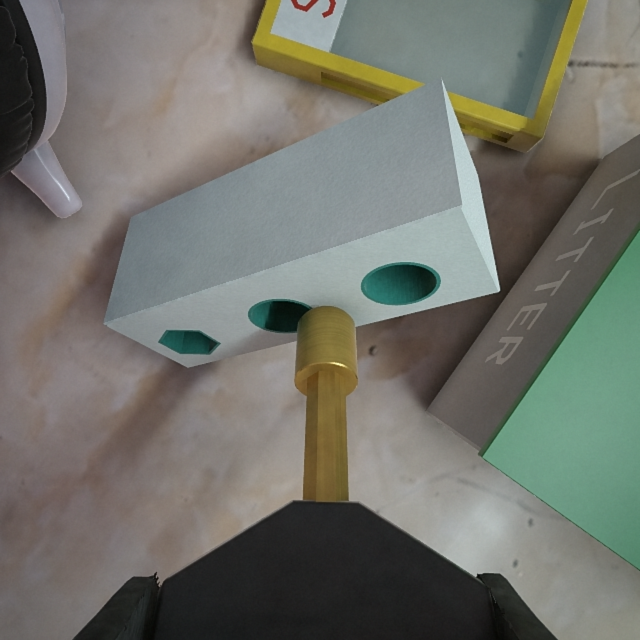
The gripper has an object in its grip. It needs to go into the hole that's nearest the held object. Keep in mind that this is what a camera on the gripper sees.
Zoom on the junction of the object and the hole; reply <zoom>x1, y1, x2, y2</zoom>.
<zoom>180, 230, 510, 560</zoom>
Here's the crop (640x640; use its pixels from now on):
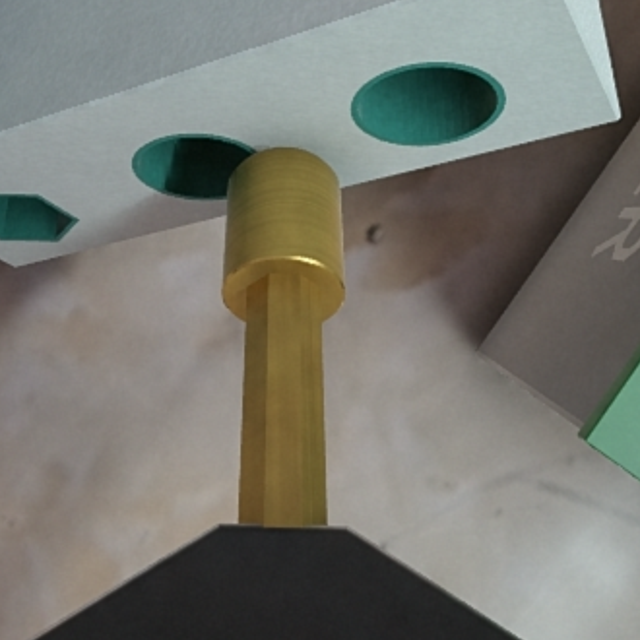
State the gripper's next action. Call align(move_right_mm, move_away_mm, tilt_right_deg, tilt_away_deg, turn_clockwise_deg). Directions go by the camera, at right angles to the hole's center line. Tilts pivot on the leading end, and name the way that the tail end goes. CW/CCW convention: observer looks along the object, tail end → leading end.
align(-13.0, 0.9, 1, 15, 0)
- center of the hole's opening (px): (200, 169)
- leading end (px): (284, 180)
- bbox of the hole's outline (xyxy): [138, 137, 261, 197]
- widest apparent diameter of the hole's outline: 123 px
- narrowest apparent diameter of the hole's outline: 60 px
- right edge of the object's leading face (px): (337, 182)
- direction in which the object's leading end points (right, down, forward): [0.01, -0.72, 0.70]
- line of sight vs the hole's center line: 61°
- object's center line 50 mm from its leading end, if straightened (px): (280, 524)
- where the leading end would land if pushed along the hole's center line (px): (284, 169)
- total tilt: 15°
